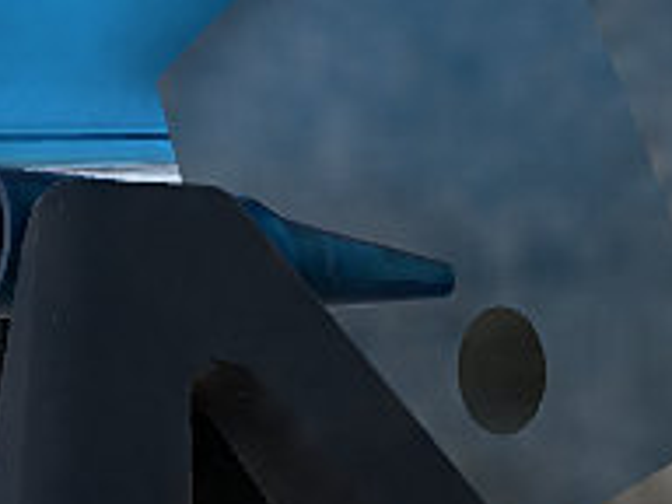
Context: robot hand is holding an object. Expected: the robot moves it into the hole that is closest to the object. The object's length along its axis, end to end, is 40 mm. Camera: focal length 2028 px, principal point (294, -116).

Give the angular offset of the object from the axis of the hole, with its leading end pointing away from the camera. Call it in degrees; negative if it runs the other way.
-2
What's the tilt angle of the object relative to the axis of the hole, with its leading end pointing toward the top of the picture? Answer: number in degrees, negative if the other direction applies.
-4
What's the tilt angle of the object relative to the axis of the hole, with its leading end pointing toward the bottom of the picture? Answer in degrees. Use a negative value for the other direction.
4
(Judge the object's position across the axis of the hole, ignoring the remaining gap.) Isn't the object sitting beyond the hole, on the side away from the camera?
Yes
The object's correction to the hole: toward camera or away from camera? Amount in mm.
Toward camera, 4 mm.
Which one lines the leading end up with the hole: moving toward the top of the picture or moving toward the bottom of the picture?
Down
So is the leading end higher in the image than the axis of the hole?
Yes
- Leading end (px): (447, 281)
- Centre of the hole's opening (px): (500, 370)
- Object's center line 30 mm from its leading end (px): (106, 248)
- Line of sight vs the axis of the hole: 47°
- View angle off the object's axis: 51°
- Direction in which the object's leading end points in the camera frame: [0.81, 0.18, 0.55]
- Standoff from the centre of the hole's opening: 1 mm
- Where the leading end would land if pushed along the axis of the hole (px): (461, 281)
